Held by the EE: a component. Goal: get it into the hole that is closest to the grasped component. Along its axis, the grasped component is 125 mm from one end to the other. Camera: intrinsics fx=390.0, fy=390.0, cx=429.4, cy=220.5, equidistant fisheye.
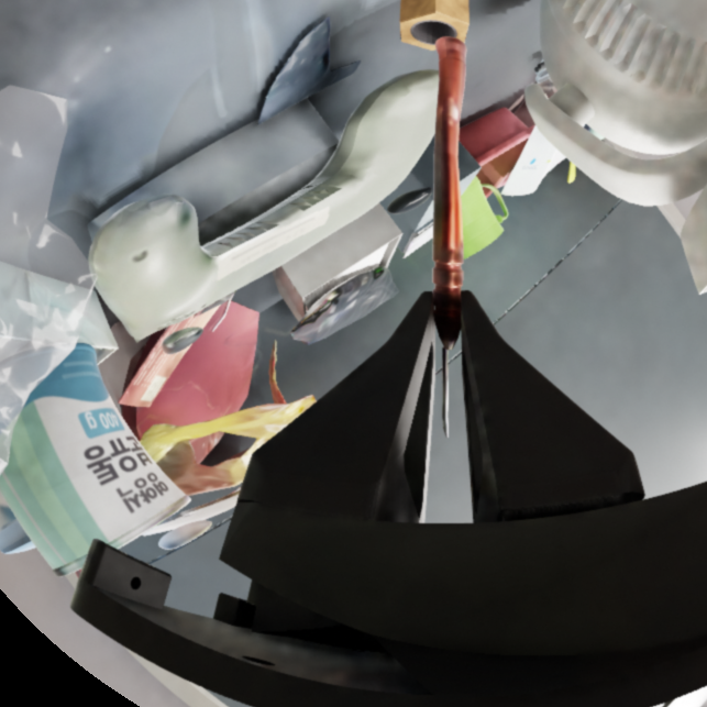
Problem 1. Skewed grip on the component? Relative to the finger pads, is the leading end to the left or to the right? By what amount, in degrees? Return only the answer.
Right, 3 degrees
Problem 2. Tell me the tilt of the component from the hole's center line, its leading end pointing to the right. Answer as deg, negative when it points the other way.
0
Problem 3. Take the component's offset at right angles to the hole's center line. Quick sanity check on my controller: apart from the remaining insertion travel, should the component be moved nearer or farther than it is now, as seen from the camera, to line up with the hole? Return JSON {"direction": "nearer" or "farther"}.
{"direction": "nearer"}
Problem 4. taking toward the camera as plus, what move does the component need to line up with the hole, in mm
+1.8 mm
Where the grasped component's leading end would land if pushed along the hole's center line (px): (450, 36)
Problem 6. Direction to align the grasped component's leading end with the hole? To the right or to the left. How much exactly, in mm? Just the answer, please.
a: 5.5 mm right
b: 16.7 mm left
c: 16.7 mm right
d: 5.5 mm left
d
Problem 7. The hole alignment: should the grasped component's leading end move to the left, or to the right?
Left
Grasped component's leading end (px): (450, 42)
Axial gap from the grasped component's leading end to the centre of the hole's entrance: 2.6 mm
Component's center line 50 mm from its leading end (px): (449, 195)
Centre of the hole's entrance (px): (433, 33)
